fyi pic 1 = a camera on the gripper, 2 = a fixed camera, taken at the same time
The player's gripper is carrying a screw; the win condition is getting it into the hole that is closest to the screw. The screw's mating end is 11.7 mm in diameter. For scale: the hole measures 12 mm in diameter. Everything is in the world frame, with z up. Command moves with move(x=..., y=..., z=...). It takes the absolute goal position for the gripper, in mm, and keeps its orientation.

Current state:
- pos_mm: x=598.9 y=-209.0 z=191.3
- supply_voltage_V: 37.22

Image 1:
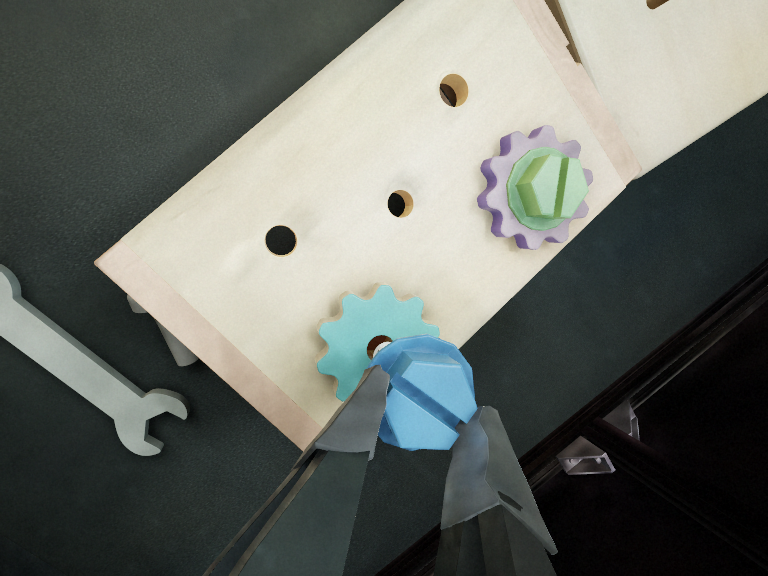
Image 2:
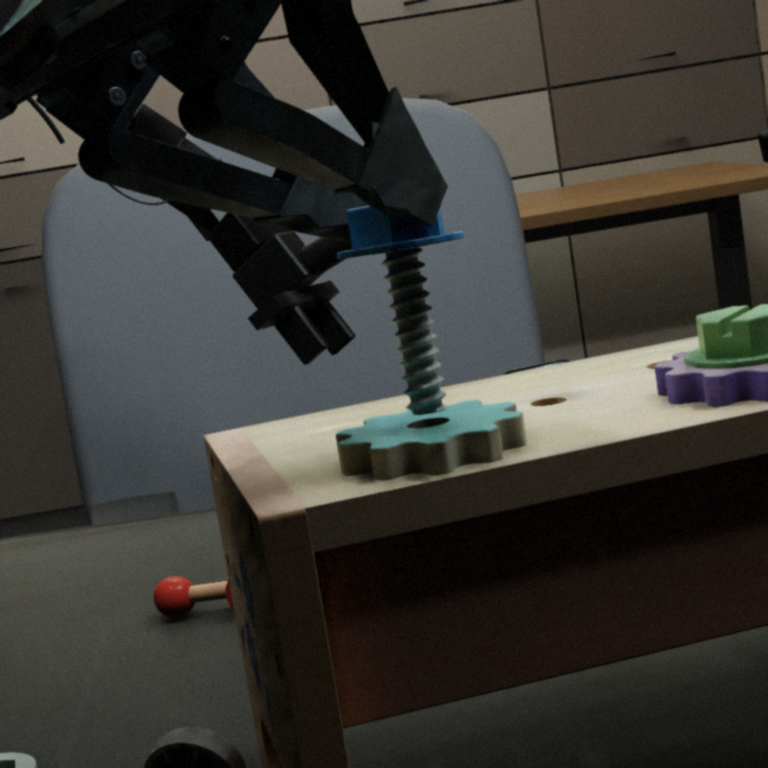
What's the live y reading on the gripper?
-209.0 mm
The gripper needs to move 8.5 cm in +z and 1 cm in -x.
move(x=588.9, y=-209.0, z=276.3)
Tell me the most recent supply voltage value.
37.22 V
